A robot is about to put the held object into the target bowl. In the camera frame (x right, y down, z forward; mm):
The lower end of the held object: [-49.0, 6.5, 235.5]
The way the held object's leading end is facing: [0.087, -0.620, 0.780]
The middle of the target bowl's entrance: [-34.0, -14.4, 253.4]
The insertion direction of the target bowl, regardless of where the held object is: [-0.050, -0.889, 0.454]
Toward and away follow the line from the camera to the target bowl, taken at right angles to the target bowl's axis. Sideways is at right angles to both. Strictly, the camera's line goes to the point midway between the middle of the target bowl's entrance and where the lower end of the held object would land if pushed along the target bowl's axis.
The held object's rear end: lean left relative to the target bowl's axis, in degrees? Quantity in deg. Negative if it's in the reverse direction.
11

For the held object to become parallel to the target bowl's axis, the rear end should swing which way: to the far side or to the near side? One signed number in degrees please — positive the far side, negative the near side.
23

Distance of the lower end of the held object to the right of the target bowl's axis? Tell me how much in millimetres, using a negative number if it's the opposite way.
-17.2

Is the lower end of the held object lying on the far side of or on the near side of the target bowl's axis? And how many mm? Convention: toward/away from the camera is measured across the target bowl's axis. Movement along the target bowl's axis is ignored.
3.7 mm to the near side
